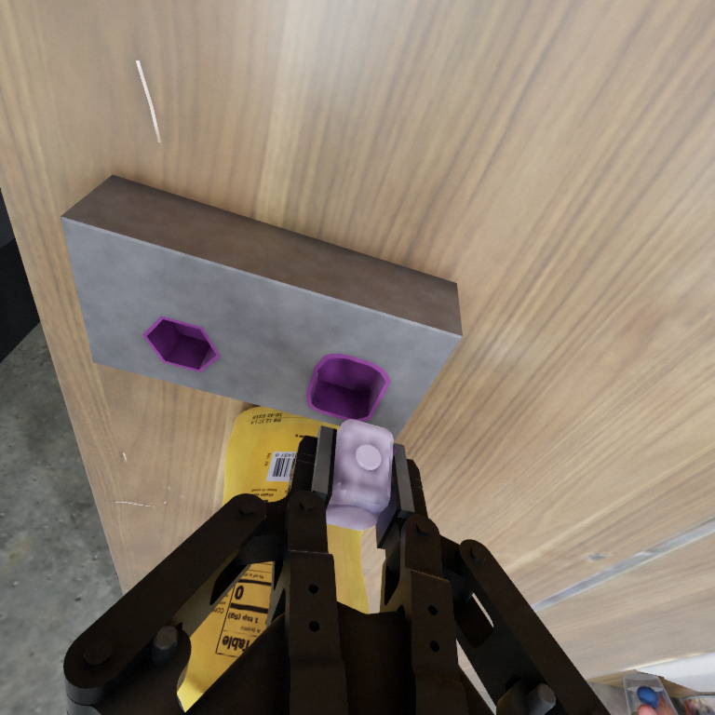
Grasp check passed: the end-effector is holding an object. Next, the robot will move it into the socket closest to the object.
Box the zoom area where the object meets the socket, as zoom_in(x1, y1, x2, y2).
zoom_in(210, 250, 500, 540)
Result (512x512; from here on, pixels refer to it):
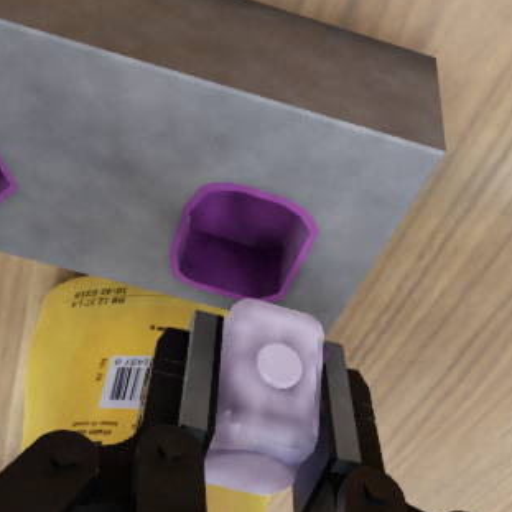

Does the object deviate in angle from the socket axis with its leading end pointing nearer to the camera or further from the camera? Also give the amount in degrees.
nearer, 4°

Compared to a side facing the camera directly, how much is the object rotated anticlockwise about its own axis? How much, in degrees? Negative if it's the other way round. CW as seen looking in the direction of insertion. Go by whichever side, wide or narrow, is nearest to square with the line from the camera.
-14

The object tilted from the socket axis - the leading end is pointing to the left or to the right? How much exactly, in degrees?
0°

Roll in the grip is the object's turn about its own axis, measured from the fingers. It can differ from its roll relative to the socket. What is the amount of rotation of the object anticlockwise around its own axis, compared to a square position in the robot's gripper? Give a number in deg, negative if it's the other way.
-1

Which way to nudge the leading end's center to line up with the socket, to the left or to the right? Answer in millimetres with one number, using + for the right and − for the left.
-9

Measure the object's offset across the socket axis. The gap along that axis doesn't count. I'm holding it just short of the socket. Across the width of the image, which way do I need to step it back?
To the left.

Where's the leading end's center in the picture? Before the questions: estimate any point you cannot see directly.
(263, 333)

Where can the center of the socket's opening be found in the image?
(239, 247)

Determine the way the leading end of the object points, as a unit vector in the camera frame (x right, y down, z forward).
[0.10, -0.74, 0.66]

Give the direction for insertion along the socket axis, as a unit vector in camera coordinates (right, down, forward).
[0.10, -0.70, 0.71]

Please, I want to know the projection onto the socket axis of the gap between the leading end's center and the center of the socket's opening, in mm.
24 mm

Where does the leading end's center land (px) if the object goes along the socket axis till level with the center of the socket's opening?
(272, 256)

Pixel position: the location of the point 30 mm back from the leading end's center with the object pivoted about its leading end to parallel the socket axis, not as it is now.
(249, 452)

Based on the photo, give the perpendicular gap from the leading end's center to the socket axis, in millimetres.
9 mm
